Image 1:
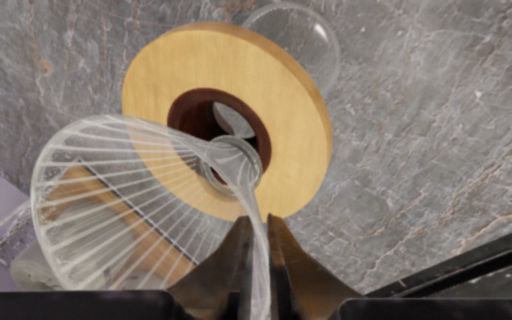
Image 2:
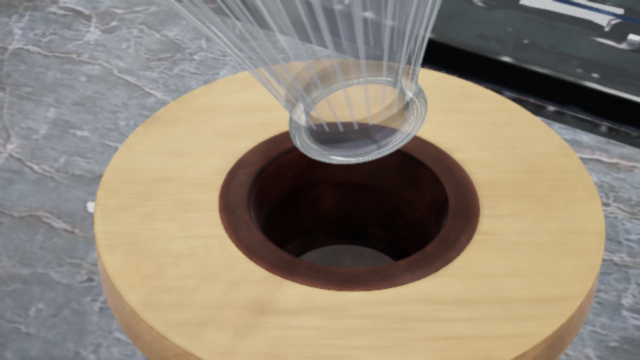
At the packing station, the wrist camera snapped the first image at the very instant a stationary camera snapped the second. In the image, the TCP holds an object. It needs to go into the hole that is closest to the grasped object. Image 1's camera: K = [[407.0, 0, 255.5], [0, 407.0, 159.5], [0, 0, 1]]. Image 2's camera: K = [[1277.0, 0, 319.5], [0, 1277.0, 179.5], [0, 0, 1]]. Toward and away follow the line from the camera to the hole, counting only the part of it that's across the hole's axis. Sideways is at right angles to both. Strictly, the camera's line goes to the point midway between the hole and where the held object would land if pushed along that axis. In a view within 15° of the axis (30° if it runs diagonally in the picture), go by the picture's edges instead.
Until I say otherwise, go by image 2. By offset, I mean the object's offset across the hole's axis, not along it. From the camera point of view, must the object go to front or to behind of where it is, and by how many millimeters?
To front, 15 mm
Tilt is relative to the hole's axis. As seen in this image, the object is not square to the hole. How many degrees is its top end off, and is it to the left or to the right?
13.0 degrees, to the left
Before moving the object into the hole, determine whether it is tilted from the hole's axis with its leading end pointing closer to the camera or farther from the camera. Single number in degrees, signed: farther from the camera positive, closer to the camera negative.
3.0
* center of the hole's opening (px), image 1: (217, 140)
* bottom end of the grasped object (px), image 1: (232, 165)
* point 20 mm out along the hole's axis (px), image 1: (200, 161)
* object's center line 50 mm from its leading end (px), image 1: (182, 211)
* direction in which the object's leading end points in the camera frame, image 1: [0.35, -0.36, 0.86]
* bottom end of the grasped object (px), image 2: (358, 119)
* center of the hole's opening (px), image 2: (349, 199)
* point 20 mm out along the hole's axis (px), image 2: (351, 132)
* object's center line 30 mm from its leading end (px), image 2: (332, 17)
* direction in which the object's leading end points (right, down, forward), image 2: [0.21, 0.73, 0.65]
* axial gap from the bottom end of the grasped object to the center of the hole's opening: 13 mm
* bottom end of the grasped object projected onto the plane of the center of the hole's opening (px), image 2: (356, 161)
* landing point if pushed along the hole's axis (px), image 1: (241, 151)
